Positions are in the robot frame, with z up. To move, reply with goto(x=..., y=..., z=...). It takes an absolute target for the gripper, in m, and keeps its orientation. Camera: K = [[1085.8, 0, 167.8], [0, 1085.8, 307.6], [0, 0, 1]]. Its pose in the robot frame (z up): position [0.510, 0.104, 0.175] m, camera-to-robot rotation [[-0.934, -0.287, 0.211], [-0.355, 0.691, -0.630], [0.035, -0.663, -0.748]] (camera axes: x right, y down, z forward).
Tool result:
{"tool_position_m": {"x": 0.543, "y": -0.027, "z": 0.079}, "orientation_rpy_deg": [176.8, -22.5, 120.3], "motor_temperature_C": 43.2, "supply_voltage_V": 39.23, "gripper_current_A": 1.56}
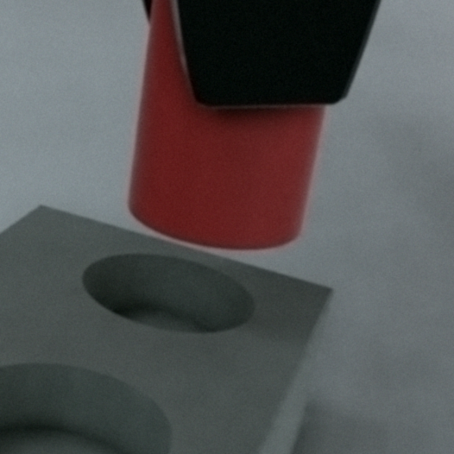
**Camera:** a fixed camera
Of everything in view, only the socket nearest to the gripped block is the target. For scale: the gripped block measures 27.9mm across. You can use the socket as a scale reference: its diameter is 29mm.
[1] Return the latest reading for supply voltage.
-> 39.23 V
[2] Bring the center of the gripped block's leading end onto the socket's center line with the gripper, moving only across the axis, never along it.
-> goto(x=0.548, y=-0.028, z=0.079)
